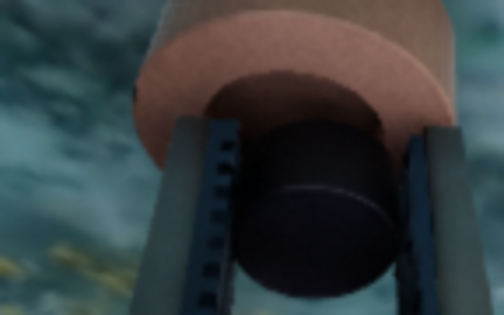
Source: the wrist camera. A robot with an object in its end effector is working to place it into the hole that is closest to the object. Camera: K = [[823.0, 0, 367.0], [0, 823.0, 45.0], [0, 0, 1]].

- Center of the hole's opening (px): (293, 137)
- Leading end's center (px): (317, 180)
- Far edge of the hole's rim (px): (286, 193)
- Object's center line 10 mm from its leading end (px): (316, 227)
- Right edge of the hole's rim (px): (384, 150)
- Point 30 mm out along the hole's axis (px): (264, 311)
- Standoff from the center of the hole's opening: 3.1 mm
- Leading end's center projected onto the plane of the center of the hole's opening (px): (319, 164)
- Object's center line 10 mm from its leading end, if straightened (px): (310, 232)
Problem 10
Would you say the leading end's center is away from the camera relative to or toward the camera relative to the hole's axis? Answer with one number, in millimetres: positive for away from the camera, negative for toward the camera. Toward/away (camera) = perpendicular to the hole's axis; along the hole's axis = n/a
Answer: 5.8
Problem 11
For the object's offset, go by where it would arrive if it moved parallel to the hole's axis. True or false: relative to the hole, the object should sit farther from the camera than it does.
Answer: False
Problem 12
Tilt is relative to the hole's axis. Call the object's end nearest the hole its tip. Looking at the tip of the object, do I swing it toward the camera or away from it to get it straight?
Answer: Toward
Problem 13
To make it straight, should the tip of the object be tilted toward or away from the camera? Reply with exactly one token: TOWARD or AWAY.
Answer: TOWARD
